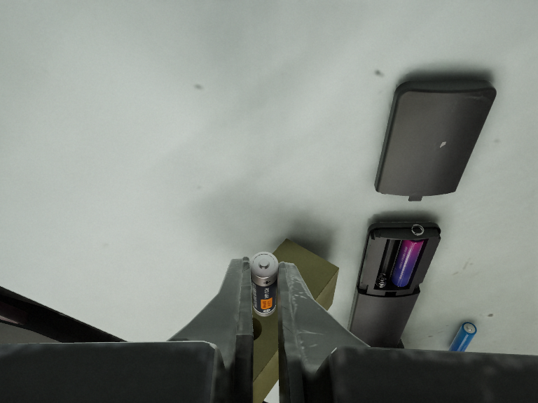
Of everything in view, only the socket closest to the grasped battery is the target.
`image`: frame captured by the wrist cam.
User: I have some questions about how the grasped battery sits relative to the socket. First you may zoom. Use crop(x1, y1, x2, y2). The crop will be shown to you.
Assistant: crop(170, 240, 330, 400)
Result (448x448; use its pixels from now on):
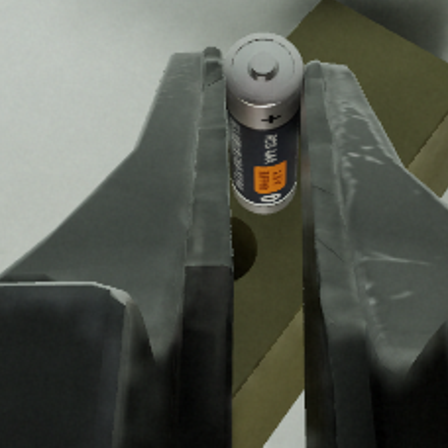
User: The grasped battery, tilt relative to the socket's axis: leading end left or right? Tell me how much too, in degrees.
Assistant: 0 degrees
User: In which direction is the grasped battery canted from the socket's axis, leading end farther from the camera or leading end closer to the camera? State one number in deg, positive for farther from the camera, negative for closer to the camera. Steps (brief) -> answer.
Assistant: If it were straight, the grasped battery would be seen about 30° from end-on
It's seen about 19° from end-on
Its tail end leans 30 - 19 = 11° closer to the camera, so its leading end points farther from the camera
=> 11
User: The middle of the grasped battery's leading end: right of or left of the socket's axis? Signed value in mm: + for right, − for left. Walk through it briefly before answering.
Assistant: Leading end at (264, 183), socket at (219, 248)
Gap along the axis ≈ 20.9 mm
Pushed straight in, it lands at (266, 246)
Its miss has a component of 46.9 px right
Scale that way ≈ 5.92 px/mm
Offset = 46.9 / 5.92 = 7.9 mm
=> 7.9
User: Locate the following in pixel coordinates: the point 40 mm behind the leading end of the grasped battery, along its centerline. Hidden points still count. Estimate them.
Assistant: (263, 75)
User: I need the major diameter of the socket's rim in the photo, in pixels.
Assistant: 75 px
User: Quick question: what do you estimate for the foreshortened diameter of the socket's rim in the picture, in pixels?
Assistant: 69 px
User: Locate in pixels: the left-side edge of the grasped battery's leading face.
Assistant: (232, 186)
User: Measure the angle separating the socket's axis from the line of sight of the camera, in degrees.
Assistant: 27 degrees
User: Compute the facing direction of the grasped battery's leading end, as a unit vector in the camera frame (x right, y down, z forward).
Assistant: [-0.01, 0.56, 0.83]
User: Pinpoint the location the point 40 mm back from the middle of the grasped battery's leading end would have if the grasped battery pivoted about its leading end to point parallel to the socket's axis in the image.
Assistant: (258, 25)
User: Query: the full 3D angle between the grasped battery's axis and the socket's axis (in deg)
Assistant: 11 degrees
